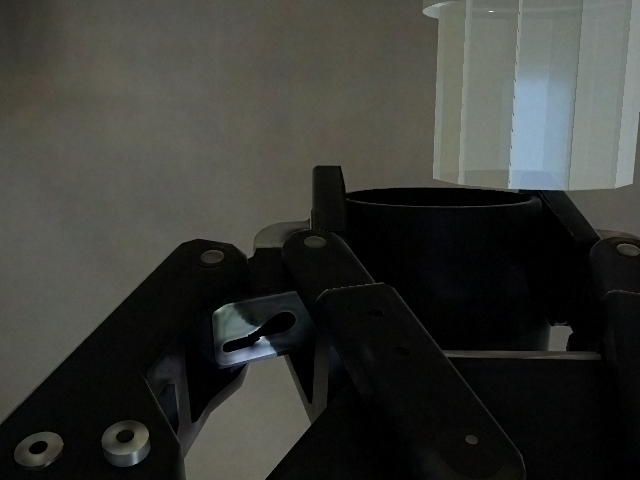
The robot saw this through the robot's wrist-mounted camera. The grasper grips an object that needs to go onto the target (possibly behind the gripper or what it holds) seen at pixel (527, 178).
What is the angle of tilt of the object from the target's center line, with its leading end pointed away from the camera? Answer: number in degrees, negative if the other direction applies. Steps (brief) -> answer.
Leading end at [435, 195]
30 mm back along its center line: [433, 319]
If it were straight, that would be at [430, 318]
The difference has a component of 1.0 px nearer to the camera
At about 1.31 px/mm, that's 1.0 / 1.31 = 0.8 mm
Its back end leans asin(0.8 / 30) = 2° that way, so its leading end points further from the camera
Answer: 2
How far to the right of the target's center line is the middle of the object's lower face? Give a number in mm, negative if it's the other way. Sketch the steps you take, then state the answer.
Leading end at [435, 195], target at [527, 178]
Gap along the axis ≈ 5.1 mm
Pushed straight on, it lands at [436, 173]
Its miss has a component of 90.8 px to the left
Scale that way ≈ 4.57 px/mm
Offset = 90.8 / 4.57 = 19.9 mm
Answer: -19.9
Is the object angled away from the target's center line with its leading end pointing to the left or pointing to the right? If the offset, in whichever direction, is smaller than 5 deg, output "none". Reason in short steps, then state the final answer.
Leading end at [435, 195]
30 mm back along its center line: [433, 319]
If it were straight, that would be at [430, 318]
The difference has a component of 2.9 px to the right
At about 4.2 px/mm, that's 2.9 / 4.2 = 0.7 mm
Its back end leans asin(0.7 / 30) = 1° that way, so its leading end points to the left
Answer: none
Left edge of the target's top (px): [431, 175]
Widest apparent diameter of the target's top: 198 px
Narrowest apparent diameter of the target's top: 20 px
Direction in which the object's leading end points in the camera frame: [-0.01, -0.99, -0.17]
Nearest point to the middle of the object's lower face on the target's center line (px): [525, 201]
